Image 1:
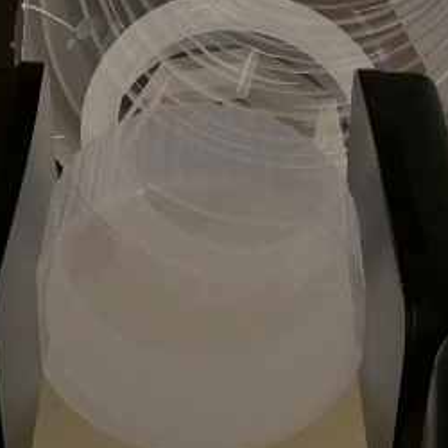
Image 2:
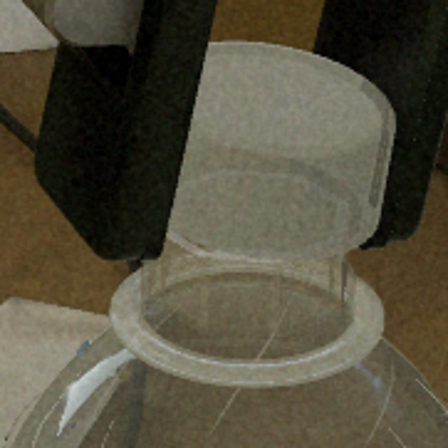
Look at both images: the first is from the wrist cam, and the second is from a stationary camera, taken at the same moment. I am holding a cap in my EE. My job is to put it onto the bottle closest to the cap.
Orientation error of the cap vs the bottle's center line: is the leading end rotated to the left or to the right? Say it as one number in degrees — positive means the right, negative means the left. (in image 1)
-8
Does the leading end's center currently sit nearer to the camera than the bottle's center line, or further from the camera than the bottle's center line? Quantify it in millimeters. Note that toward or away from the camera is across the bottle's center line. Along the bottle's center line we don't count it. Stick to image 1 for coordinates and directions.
3 mm further
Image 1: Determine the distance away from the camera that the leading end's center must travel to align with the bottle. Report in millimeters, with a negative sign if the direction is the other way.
-3
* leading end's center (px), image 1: (201, 244)
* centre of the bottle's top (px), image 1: (218, 200)
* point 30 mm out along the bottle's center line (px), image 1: (164, 381)
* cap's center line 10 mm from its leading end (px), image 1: (198, 306)
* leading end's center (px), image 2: (253, 199)
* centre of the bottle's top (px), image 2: (250, 215)
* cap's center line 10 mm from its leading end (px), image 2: (267, 121)
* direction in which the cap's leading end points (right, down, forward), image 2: [-0.15, 0.89, 0.42]
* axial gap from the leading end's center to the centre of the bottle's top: 4 mm
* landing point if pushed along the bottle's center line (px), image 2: (252, 227)
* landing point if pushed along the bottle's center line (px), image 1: (207, 226)
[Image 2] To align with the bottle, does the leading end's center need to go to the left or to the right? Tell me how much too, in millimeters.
0 mm
